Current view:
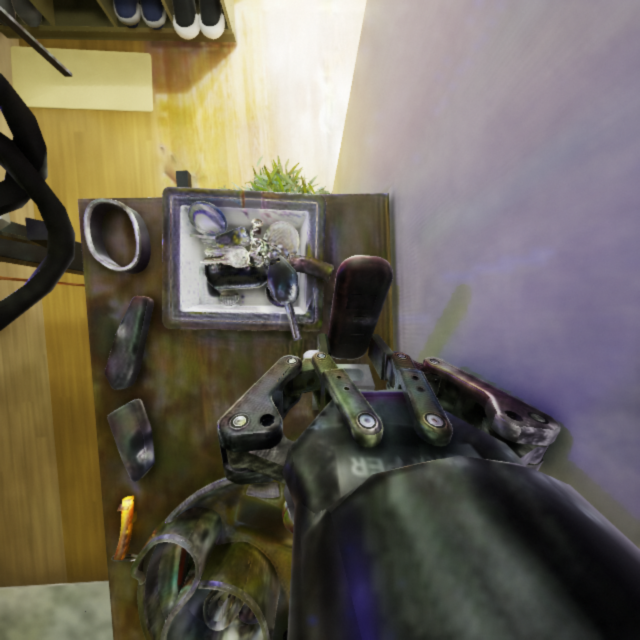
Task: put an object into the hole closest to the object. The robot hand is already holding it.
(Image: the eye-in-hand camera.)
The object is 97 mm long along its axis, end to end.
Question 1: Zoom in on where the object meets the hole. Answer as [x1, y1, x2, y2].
[260, 180, 470, 390]
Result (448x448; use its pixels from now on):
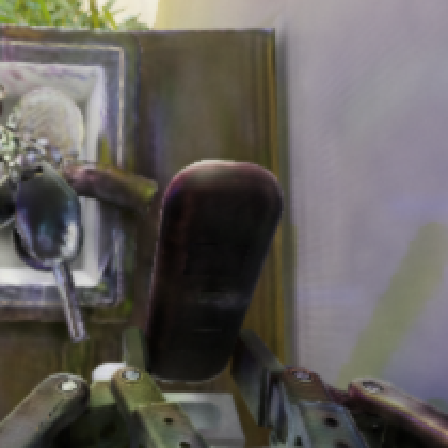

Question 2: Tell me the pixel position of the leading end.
[181, 375]

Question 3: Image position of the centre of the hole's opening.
[180, 414]

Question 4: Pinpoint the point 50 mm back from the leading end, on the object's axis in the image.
[202, 289]

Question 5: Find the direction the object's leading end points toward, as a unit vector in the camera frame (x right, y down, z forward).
[-0.06, 0.73, 0.68]

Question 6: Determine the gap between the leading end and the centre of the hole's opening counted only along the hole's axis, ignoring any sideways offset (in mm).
21 mm

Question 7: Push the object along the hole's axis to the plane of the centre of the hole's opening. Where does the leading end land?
[175, 407]

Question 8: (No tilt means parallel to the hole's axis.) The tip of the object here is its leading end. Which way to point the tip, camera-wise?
Toward the camera.

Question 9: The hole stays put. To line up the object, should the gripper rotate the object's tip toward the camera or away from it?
Rotate the tip 8° toward the camera.

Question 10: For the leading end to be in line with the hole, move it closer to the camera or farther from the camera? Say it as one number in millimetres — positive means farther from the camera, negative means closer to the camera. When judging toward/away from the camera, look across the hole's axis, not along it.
-3

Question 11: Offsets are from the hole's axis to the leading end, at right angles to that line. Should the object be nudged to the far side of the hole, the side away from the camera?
No

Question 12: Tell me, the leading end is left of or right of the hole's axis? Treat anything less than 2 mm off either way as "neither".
left

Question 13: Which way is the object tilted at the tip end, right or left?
Left

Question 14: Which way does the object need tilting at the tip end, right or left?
Right

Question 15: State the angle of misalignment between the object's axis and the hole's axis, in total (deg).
8°
